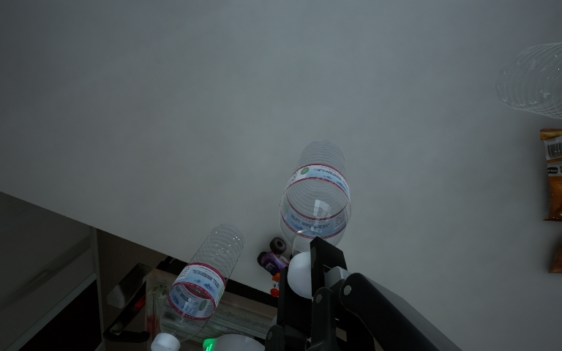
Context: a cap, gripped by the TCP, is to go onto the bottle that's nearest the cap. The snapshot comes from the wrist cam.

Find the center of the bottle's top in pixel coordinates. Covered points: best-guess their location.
(307, 255)
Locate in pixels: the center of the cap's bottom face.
(311, 269)
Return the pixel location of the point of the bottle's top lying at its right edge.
(324, 257)
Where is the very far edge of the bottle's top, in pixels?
(306, 267)
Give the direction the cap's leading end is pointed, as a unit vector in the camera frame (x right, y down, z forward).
[0.20, -0.39, 0.90]
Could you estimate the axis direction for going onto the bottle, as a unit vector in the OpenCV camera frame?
[0.19, -0.41, 0.89]
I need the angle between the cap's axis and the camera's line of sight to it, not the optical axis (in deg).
43.8
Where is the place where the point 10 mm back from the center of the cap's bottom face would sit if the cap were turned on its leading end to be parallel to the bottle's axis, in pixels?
(309, 281)
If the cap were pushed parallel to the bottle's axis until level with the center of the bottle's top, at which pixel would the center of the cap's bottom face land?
(313, 252)
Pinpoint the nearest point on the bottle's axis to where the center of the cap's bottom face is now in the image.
(305, 271)
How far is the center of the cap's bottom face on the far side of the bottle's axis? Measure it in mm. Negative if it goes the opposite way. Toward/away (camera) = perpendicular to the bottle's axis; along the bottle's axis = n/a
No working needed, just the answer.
-2.9
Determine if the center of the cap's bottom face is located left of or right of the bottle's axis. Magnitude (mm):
3.4 mm right
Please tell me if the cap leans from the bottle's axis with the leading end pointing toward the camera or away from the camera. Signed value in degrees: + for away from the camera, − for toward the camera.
1.3
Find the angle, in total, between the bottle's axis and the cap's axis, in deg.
1.5
